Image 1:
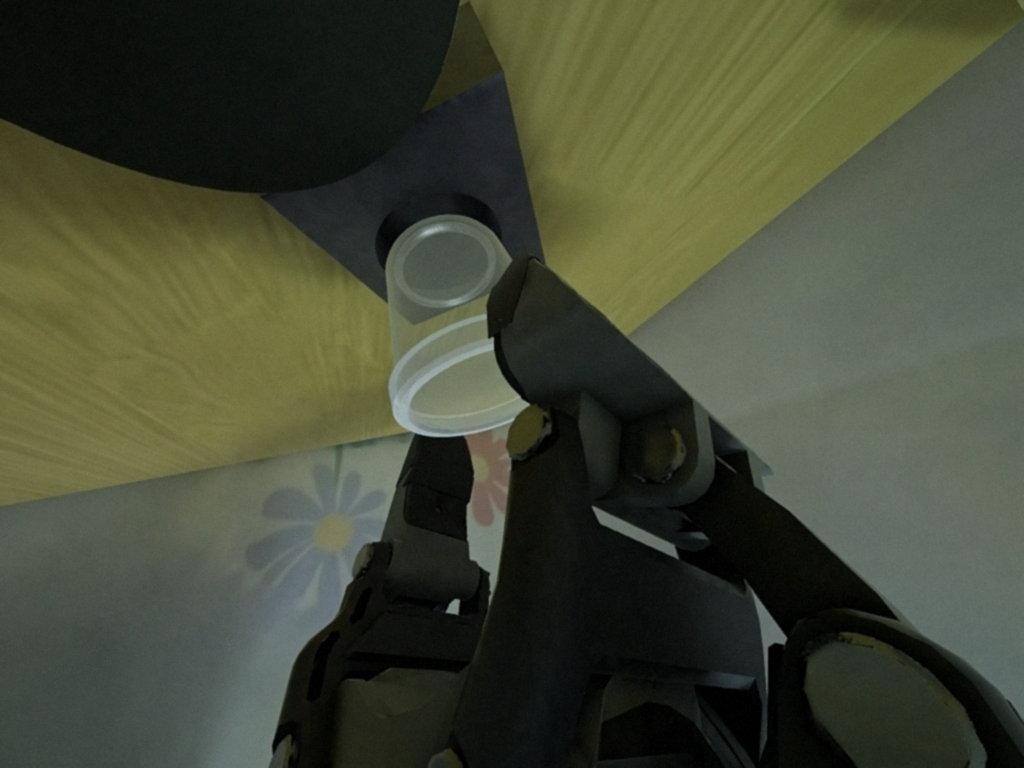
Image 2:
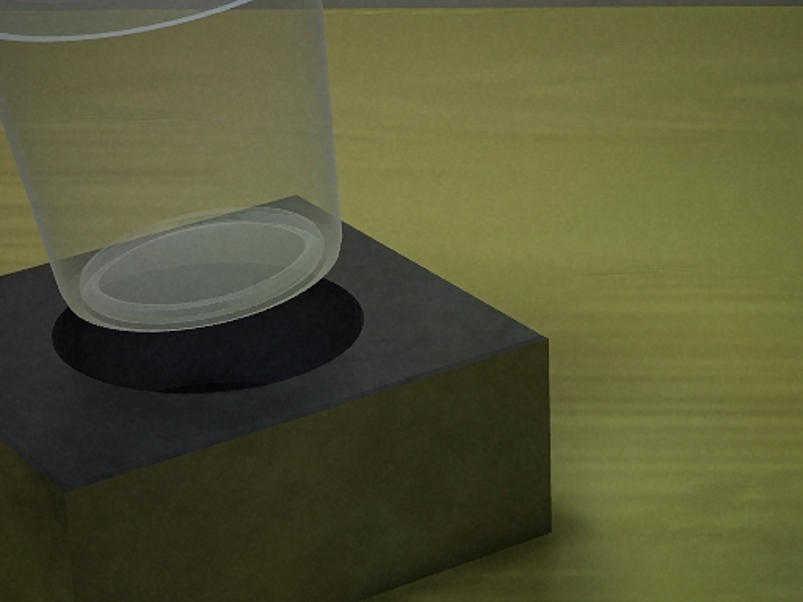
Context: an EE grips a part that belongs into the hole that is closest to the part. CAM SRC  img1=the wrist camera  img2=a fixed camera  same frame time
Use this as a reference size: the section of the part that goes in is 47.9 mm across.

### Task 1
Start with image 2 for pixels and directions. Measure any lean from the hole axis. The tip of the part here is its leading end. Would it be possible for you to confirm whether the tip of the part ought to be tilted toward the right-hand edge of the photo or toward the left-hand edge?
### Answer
It ought to be tilted toward the left-hand edge.
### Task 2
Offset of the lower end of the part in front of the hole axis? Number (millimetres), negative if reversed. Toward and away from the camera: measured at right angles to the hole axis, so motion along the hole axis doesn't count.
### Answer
0.4
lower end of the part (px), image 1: (446, 266)
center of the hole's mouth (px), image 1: (442, 249)
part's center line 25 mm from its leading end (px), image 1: (463, 315)
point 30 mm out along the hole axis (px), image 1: (460, 312)
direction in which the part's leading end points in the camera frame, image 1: [-0.33, -0.84, 0.43]
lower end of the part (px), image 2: (204, 274)
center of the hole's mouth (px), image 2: (208, 324)
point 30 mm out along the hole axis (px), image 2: (196, 145)
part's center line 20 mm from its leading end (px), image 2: (179, 155)
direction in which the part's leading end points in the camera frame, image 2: [0.16, 0.90, 0.41]
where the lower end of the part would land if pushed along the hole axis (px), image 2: (207, 326)
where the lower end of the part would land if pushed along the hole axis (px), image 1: (441, 248)
